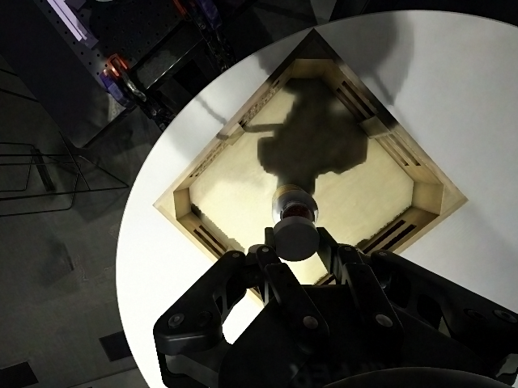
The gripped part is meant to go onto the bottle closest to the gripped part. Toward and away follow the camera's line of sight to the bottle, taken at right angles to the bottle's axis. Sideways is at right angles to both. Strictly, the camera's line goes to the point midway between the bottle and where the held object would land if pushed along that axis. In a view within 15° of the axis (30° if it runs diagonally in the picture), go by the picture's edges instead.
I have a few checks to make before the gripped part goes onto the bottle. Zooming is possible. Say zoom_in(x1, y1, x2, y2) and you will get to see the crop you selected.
zoom_in(250, 160, 350, 260)
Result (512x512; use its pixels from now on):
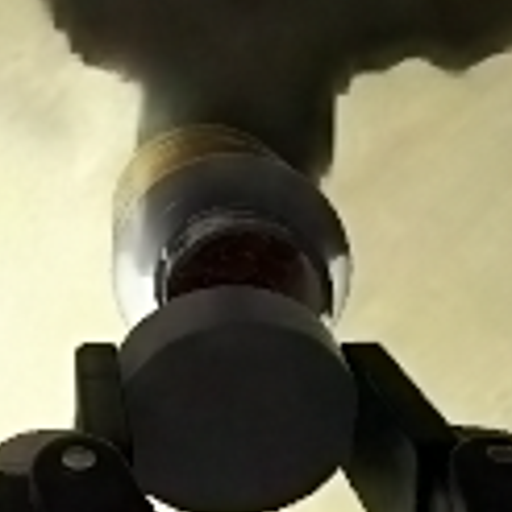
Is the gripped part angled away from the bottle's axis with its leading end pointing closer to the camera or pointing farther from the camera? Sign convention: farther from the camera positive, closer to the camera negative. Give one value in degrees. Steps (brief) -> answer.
Leading end at [224, 386]
10 mm back along its center line: [235, 423]
If it were straight, that would be at [232, 409]
The difference has a component of 15.5 px farther from the camera
At about 5.84 px/mm, that's 15.5 / 5.84 = 2.7 mm
Its tail end leans asin(2.7 / 10) = 16° that way, so its leading end points closer to the camera
Answer: -16
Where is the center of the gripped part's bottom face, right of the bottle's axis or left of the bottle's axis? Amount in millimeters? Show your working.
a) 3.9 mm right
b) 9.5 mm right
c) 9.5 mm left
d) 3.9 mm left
Leading end at [224, 386], bottle at [246, 304]
Gap along the axis ≈ 38.3 mm
Pushed straight on, it lands at [203, 318]
Its miss has a component of 45.3 px left
Scale that way ≈ 4.77 px/mm
Offset = 45.3 / 4.77 = 9.5 mm
Answer: c
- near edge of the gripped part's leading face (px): [184, 293]
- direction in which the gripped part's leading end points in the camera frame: [0.00, -0.41, 0.91]
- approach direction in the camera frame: [0.07, -0.16, 0.99]
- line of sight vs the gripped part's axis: 38°
